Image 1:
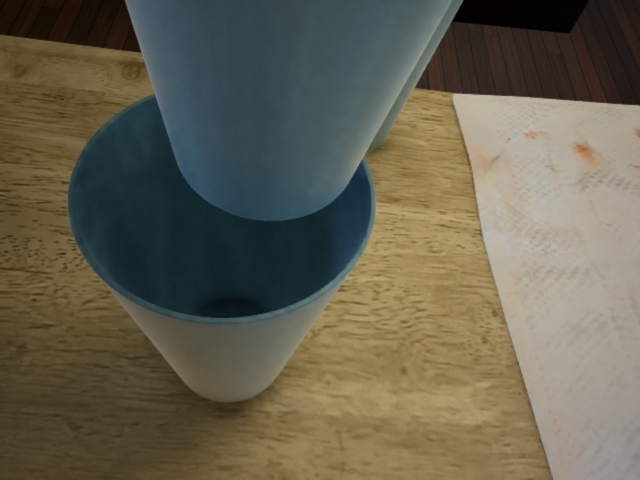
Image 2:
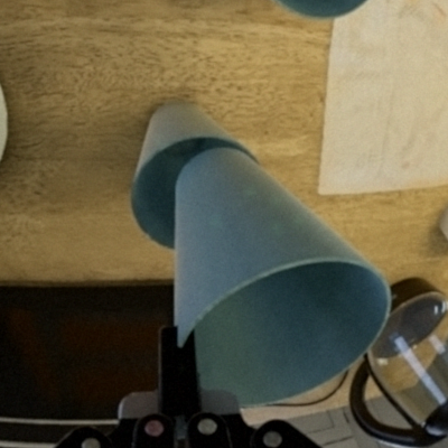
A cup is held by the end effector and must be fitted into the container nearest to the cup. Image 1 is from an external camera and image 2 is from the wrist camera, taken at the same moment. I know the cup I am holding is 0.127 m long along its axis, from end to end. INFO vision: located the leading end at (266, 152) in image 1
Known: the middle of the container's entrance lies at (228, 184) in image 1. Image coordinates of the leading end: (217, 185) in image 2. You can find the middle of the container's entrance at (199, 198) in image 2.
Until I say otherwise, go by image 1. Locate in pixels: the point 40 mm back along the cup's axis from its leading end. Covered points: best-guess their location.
(278, 39)
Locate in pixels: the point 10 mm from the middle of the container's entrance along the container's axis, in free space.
(228, 161)
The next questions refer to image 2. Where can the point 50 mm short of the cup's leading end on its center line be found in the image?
(238, 231)
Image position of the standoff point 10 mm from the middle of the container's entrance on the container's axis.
(202, 207)
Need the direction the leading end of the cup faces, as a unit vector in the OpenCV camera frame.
[-0.19, -0.48, 0.86]
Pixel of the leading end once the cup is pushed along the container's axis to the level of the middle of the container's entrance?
(216, 183)
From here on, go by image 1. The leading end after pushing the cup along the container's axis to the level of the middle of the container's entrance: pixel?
(265, 159)
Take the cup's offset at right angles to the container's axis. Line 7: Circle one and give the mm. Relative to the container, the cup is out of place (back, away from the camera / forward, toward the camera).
Back, away from the camera, 11 mm
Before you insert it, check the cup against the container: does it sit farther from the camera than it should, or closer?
Farther
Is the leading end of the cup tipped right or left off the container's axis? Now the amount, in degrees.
left, 1°
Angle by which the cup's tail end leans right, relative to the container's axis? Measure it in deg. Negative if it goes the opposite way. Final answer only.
+1
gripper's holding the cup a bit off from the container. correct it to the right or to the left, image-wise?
to the left
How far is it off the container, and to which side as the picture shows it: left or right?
11 mm to the right
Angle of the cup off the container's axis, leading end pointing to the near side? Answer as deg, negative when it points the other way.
0
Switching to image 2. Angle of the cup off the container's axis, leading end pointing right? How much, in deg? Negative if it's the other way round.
-1
